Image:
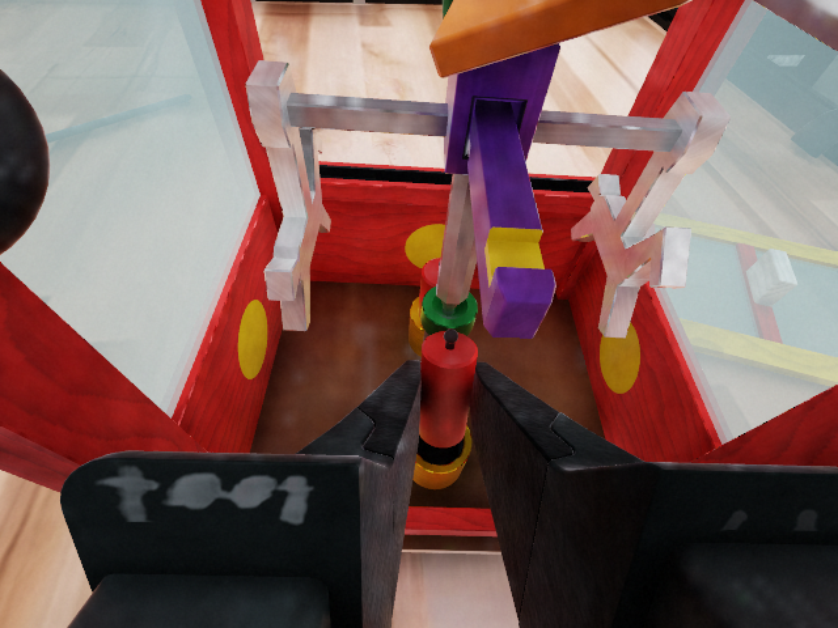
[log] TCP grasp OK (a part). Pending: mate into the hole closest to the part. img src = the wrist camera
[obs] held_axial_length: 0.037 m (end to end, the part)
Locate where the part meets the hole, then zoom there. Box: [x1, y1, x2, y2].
[300, 260, 530, 490]
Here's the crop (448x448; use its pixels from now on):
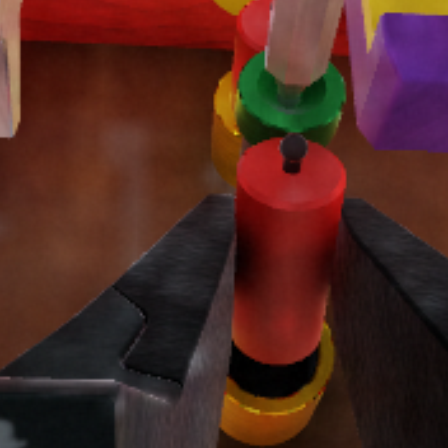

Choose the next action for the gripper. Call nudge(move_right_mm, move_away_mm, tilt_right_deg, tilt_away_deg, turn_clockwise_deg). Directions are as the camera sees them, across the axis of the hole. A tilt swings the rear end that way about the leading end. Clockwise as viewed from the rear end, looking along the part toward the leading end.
nudge(0.1, -1.5, 6, -16, 0)

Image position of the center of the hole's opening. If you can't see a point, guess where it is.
(270, 347)

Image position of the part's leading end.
(274, 328)

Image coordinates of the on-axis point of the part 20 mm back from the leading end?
(284, 234)

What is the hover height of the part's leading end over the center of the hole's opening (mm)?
4

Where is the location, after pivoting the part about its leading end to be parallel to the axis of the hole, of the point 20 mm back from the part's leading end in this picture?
(290, 271)

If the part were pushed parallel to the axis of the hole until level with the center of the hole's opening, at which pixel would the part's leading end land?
(272, 338)
